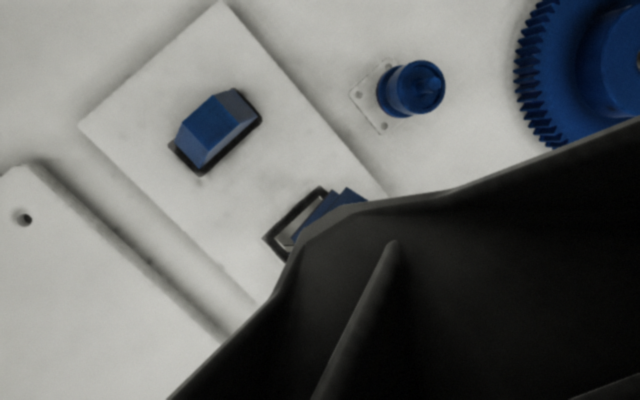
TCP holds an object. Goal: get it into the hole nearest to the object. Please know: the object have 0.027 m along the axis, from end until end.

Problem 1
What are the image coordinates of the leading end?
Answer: (321, 222)
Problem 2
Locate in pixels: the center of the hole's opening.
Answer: (307, 228)
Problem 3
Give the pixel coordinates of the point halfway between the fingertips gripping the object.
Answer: (342, 238)
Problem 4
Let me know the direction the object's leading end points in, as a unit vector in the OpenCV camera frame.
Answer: [-0.27, -0.23, 0.93]
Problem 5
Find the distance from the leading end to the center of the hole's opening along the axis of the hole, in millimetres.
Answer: 13.3
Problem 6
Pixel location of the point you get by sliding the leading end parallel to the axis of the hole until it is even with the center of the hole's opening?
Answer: (312, 213)
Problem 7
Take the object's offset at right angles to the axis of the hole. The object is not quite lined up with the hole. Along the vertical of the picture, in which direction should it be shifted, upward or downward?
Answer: Downward
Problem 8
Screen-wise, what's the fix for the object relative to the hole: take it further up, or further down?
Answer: Take it further down on the screen.
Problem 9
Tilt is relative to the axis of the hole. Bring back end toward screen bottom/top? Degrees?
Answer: Toward screen top, 6°
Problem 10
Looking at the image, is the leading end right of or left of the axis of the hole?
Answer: right
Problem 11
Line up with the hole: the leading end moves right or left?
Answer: left
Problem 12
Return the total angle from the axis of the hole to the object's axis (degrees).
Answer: 7
